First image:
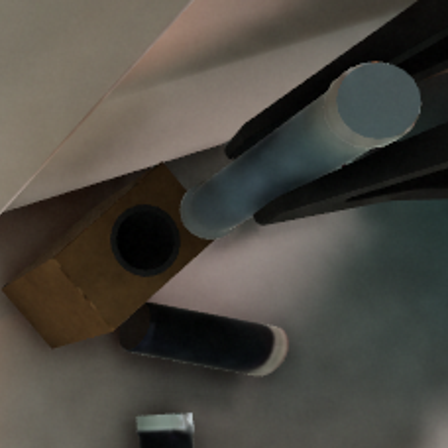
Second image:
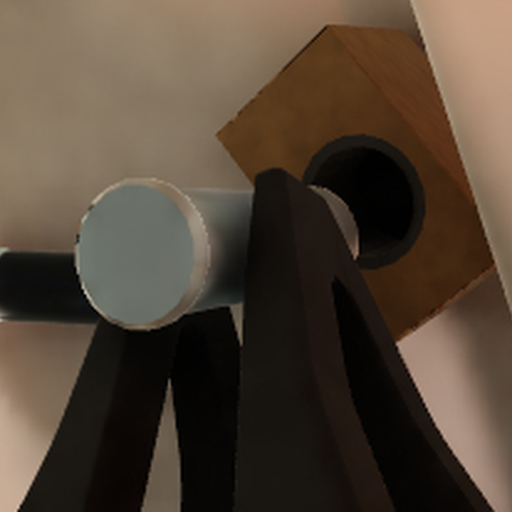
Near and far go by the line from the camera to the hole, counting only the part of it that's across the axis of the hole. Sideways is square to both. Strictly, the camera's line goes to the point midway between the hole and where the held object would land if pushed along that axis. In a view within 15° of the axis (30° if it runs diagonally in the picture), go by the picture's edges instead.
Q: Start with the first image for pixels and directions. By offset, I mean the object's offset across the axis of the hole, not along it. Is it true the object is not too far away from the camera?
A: No
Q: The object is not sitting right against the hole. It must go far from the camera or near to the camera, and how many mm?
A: Near to the camera, by 3 mm.
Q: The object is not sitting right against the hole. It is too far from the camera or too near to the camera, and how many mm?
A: Too far from the camera, by 3 mm.
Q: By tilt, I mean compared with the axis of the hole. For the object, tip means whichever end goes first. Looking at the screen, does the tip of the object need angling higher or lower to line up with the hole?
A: Higher
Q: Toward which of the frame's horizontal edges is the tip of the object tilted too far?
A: Toward the bottom edge
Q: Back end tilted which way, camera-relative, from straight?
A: Toward the camera.
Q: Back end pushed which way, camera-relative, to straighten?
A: Away from the camera.
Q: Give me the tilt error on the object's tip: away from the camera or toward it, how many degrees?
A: Away from the camera, 5.5°
